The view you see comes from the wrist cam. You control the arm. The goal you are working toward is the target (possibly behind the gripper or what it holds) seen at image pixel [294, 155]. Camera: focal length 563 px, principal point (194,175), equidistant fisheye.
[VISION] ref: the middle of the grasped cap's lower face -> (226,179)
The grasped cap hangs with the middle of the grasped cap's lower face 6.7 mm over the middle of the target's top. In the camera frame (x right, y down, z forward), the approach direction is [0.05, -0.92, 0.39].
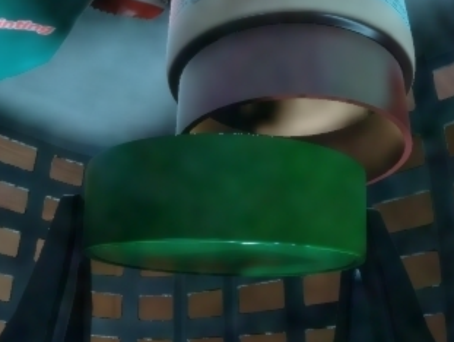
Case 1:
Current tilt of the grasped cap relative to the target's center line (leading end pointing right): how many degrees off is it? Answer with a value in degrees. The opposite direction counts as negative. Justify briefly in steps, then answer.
Leading end at (226,179)
20 mm back along its center line: (223,261)
If it were straight, that would be at (223,259)
The difference has a component of 0.9 px left
At about 4.28 px/mm, that's 0.9 / 4.28 = 0.2 mm
Its tail end leans asin(0.2 / 20) = 1° that way, so its leading end points right
So: +1

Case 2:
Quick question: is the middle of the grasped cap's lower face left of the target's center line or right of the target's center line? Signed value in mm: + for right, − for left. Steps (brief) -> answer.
Leading end at (226,179), target at (294,155)
Gap along the axis ≈ 6.7 mm
Pushed straight on, it lands at (226,154)
Its miss has a component of 67.4 px left
Scale that way ≈ 4.03 px/mm
Offset = 67.4 / 4.03 = 16.7 mm
So: -16.7

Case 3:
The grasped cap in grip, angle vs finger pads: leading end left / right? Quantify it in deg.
1° left

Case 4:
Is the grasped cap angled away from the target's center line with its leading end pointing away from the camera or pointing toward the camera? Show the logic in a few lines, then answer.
If it were straight, the grasped cap would be seen about 68° from end-on
It's seen about 75° from end-on
Its tail end leans 75 - 68 = 7° away from the camera, so its leading end points toward the camera
So: toward
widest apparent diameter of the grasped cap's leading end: 278 px
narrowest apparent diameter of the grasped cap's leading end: 76 px
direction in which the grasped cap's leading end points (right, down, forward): [0.04, -0.96, 0.27]
